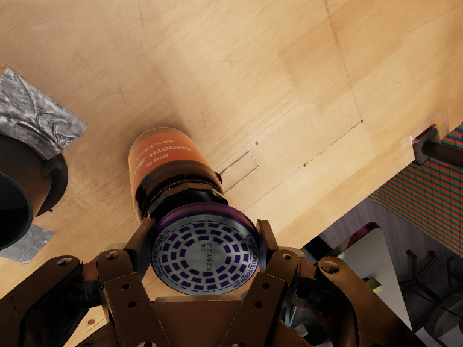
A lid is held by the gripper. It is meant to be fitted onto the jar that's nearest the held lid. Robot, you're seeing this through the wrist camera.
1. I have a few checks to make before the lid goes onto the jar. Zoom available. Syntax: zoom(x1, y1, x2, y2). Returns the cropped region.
zoom(120, 137, 330, 347)
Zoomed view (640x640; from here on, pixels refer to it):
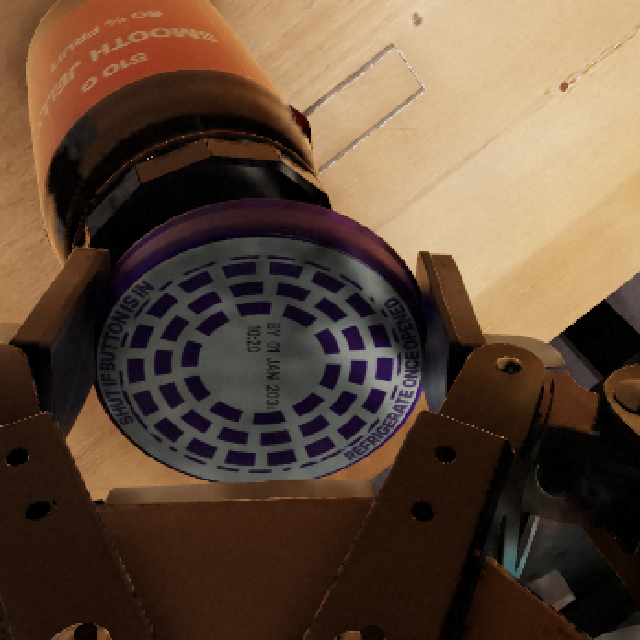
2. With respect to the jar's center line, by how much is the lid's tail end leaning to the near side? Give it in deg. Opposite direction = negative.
6
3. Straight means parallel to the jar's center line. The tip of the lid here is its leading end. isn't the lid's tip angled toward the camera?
no
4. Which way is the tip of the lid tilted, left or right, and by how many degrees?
Right, 17 degrees
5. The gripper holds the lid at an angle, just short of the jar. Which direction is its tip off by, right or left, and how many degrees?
Right, 17 degrees
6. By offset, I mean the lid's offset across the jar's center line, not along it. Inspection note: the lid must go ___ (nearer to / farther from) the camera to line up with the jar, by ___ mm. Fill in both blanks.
Nearer to, 1.0 mm
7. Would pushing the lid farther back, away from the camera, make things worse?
Yes
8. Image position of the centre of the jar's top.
x=218, y=271
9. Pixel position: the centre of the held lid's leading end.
x=263, y=337
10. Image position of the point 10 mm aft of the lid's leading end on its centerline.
x=261, y=373
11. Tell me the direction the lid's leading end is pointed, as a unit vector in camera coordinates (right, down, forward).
[-0.06, -0.43, 0.90]
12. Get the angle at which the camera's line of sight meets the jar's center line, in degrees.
39
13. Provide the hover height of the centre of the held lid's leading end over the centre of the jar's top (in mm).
23.9
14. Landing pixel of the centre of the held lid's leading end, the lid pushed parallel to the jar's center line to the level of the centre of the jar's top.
x=233, y=268
